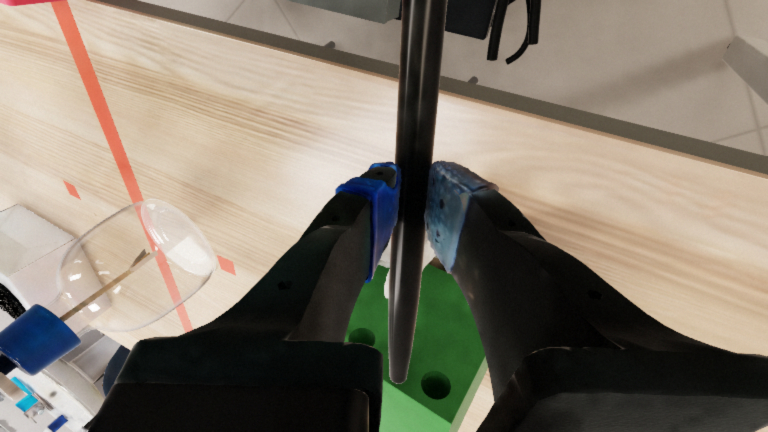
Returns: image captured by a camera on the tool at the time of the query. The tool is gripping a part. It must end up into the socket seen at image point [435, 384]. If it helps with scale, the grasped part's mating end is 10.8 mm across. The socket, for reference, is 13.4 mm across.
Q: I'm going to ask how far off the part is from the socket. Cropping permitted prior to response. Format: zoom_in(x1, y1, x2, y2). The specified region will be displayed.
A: zoom_in(320, 272, 480, 432)
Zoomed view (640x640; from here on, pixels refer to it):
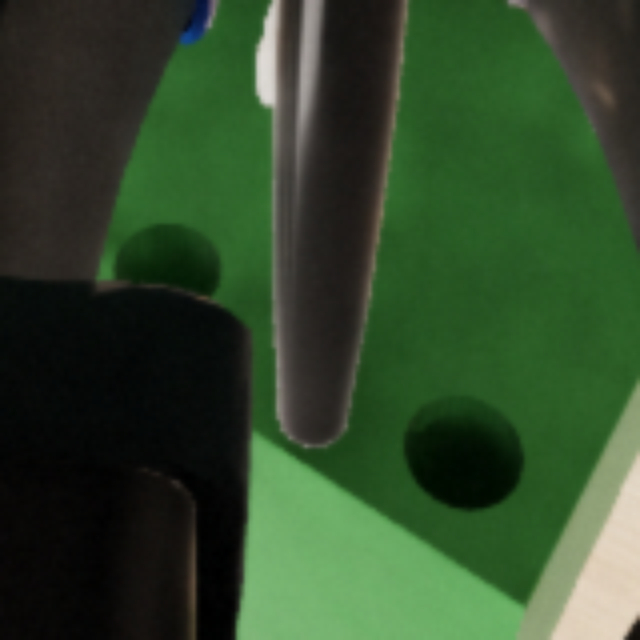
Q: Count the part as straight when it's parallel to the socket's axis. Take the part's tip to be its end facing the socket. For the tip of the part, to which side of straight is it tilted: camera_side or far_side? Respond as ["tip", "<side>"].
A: ["tip", "camera_side"]
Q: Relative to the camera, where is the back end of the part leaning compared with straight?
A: Away from the camera
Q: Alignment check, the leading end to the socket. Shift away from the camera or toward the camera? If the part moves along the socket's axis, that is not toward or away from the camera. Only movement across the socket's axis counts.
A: Away
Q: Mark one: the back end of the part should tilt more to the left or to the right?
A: right
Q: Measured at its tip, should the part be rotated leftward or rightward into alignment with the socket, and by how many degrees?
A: Leftward, 2°
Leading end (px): [312, 428]
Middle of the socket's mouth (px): [463, 451]
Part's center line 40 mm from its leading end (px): [334, 116]
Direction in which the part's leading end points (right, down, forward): [-0.03, 0.90, 0.43]
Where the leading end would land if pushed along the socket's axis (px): [305, 498]
